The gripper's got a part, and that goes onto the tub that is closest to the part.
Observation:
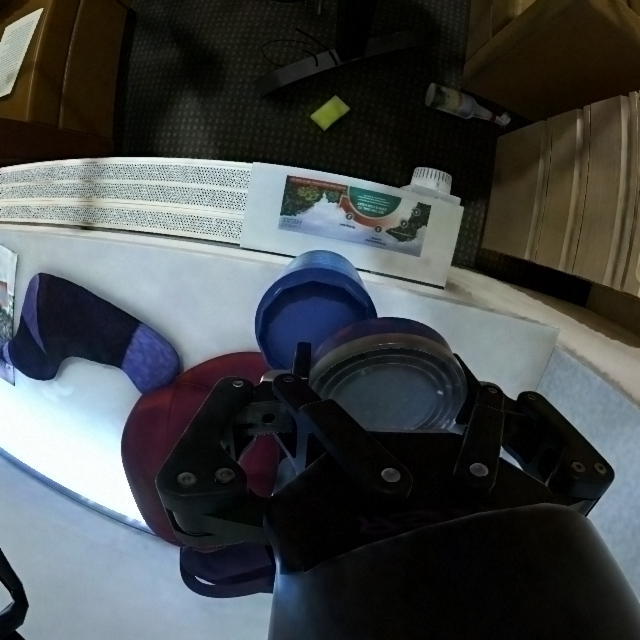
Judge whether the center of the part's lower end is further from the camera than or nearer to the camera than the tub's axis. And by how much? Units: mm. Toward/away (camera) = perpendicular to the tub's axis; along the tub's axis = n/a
Further, 15.9 mm

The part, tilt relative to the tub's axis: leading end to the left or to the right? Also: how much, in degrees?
Right, 3 deg

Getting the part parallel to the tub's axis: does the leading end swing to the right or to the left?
Left

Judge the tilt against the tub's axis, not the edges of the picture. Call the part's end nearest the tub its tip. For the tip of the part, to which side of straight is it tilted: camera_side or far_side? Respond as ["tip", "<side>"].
["tip", "camera_side"]

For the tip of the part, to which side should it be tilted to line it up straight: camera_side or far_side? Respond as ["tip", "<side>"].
["tip", "far_side"]

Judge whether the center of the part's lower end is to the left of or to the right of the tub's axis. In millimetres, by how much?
Right, 31.4 mm

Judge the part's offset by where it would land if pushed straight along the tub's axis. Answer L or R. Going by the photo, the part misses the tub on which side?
R

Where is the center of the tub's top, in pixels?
(314, 337)

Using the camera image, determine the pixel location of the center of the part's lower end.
(381, 381)

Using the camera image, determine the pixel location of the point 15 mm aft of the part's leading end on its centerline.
(385, 403)

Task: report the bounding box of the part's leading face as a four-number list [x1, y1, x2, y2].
[306, 316, 454, 428]

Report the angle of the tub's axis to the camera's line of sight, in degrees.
22 deg

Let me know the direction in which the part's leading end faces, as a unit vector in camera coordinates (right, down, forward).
[0.05, -0.53, 0.85]

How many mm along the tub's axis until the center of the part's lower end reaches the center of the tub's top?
28.4 mm

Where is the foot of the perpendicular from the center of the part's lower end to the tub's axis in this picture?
(312, 360)

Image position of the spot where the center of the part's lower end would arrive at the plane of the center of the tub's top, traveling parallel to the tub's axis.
(374, 356)

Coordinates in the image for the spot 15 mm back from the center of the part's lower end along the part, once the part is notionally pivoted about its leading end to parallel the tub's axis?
(386, 398)
